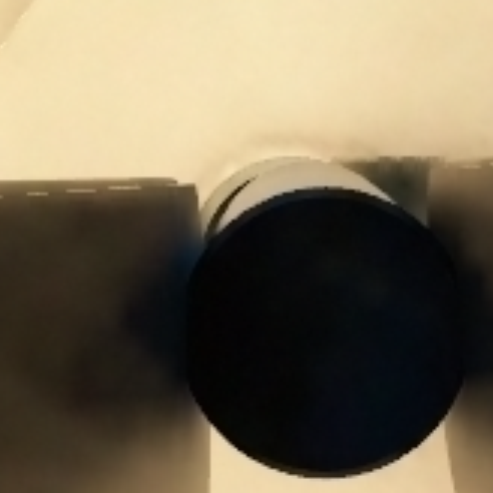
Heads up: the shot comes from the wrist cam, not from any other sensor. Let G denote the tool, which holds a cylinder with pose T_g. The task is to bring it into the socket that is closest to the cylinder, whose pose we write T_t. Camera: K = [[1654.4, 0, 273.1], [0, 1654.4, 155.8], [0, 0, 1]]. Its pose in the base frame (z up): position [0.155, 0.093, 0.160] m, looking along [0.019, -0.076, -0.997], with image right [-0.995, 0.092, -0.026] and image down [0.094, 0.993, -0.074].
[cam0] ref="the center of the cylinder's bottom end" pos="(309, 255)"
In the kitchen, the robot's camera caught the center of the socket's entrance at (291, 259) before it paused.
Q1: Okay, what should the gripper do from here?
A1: Swing the cylinder's rear end 6 deg toward the top of the picture, pivoting on its leading end. Shift the cylinder 0.15 cm to the left. Then push it straight in.

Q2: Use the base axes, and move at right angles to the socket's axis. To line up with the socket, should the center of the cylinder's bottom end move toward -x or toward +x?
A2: +x

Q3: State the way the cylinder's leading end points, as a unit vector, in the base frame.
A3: [0.01, -0.10, -0.99]

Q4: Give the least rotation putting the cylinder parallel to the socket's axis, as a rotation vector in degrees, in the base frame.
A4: [6, 1, 0]

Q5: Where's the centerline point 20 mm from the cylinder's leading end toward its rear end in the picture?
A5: (314, 279)

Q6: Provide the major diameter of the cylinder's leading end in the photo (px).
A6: 189

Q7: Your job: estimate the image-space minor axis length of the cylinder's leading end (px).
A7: 187

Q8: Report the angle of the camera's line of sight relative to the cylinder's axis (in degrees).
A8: 5

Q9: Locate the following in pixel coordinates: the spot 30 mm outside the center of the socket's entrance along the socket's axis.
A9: (284, 253)

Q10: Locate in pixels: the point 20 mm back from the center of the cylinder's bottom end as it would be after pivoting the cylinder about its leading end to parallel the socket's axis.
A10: (308, 251)

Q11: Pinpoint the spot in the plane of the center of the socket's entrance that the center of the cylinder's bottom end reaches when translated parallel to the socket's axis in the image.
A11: (309, 255)
